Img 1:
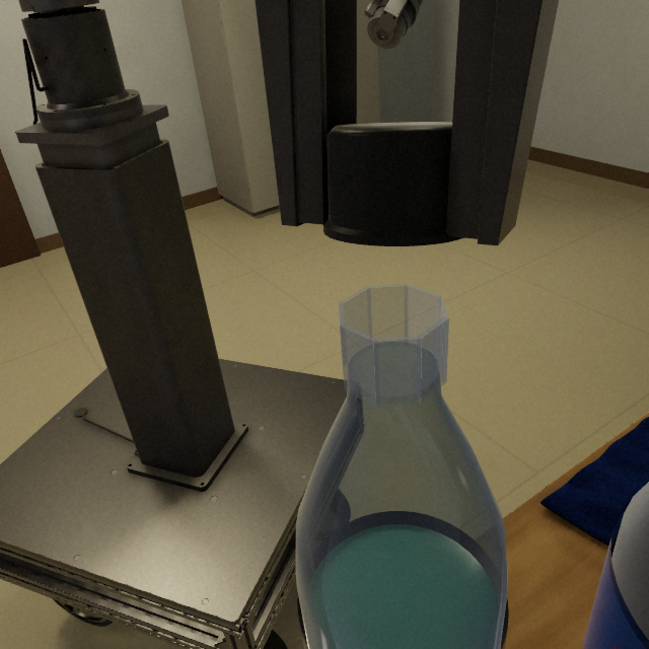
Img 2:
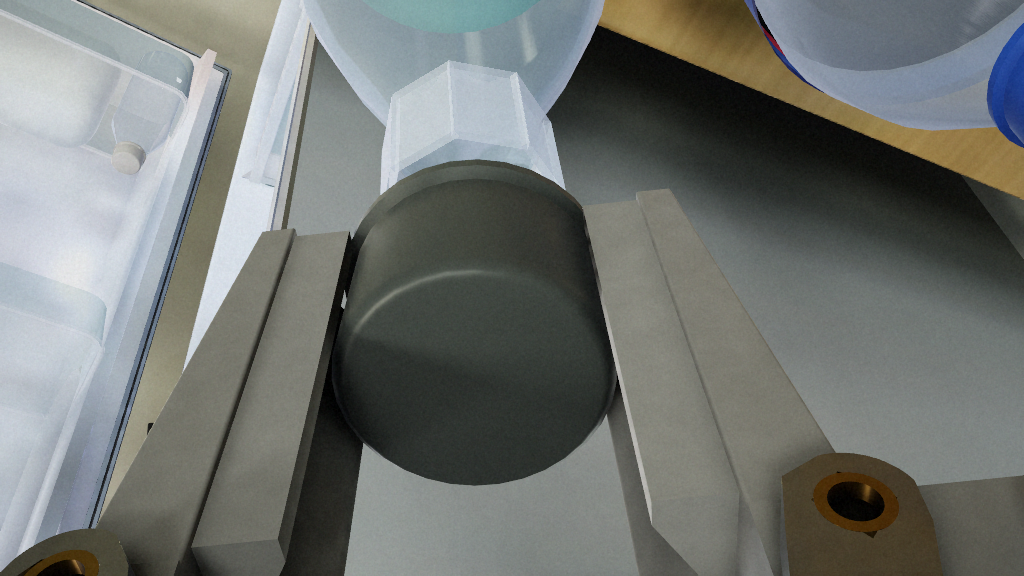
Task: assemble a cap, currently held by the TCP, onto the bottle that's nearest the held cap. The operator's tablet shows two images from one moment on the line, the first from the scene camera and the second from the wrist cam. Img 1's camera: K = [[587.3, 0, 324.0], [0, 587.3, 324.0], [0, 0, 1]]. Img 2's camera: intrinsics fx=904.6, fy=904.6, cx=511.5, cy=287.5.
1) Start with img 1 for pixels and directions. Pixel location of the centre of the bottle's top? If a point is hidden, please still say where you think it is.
(392, 309)
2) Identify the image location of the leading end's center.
(396, 229)
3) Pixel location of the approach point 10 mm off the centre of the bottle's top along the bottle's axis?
(391, 277)
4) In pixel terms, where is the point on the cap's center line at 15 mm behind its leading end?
(397, 170)
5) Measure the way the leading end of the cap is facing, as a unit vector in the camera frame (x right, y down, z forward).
[0.03, 0.94, 0.35]
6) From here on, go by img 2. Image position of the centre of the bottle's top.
(472, 209)
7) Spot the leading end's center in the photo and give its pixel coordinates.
(477, 280)
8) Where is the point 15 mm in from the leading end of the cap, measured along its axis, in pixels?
(475, 338)
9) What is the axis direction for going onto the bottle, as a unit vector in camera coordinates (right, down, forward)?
[-0.07, -0.68, 0.73]
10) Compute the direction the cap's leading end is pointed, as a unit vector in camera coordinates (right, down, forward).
[-0.02, -0.51, 0.86]
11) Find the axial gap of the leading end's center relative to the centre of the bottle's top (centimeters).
2.21
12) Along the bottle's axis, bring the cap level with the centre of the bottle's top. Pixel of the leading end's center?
(470, 189)
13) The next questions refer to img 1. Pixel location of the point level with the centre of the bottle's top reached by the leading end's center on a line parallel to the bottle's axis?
(398, 302)
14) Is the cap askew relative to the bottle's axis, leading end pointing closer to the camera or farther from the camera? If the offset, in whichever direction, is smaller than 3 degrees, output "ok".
Closer
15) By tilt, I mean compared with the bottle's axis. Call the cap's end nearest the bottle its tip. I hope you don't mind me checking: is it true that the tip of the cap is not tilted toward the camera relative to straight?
No
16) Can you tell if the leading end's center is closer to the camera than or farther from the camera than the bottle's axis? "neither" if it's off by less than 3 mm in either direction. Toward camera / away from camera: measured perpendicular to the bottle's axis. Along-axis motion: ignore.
Farther
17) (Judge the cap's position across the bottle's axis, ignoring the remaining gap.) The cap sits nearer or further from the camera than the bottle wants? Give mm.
Further, 3.8 mm.
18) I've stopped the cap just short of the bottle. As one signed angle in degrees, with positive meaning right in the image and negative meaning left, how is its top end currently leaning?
3°
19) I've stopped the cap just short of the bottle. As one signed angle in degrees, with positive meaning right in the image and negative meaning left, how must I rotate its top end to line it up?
-3°
